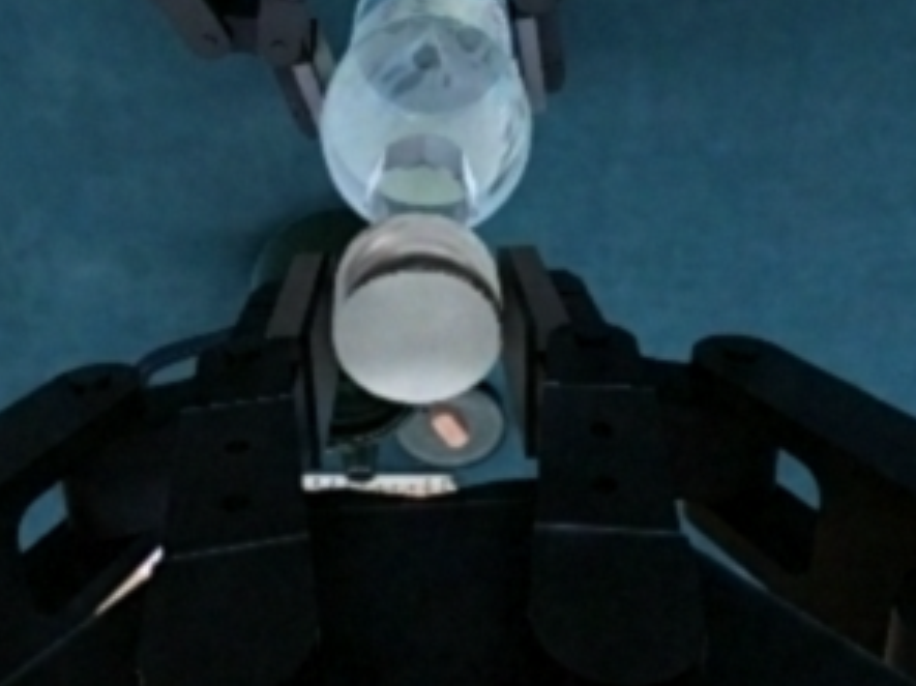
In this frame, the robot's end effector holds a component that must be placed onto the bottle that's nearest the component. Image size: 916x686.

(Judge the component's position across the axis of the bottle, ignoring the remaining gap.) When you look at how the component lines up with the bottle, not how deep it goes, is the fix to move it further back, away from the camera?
Yes
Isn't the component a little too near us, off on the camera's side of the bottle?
Yes
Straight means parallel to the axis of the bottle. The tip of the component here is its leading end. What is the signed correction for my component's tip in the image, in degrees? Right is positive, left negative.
3°
